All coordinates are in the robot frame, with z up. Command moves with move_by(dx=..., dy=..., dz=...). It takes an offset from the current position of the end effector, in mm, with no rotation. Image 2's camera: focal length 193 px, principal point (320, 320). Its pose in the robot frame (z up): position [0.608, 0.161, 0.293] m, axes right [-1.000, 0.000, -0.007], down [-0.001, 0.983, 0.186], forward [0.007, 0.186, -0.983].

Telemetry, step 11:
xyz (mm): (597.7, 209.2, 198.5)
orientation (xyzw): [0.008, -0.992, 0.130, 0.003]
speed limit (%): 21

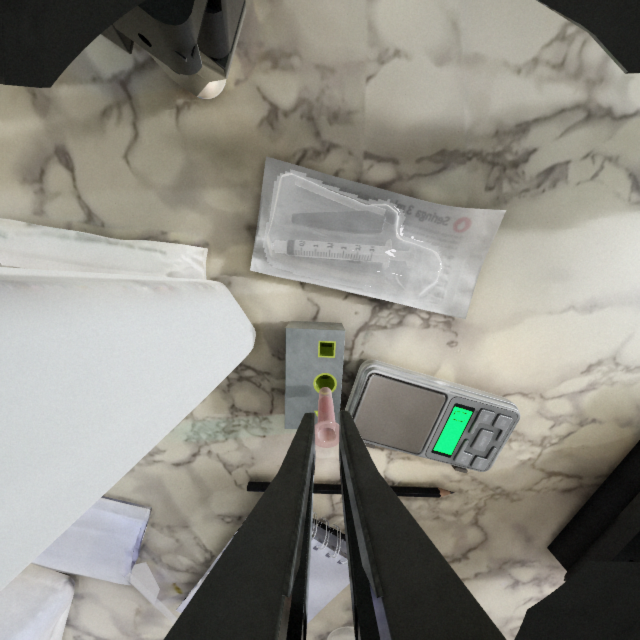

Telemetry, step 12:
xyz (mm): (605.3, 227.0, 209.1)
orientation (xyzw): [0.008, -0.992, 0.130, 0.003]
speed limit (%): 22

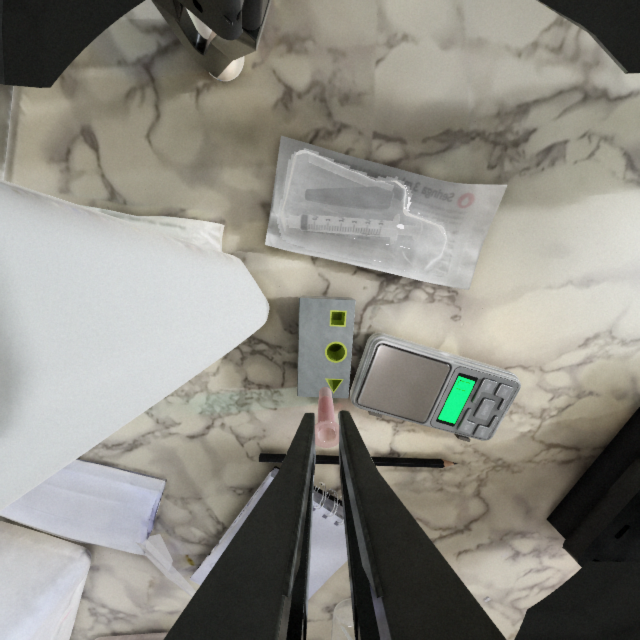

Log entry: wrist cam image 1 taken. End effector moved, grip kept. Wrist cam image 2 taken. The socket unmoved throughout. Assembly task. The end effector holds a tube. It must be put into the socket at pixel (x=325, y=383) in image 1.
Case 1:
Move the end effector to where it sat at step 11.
move_by(dx=-7.6, dy=-17.8, dz=-10.6)
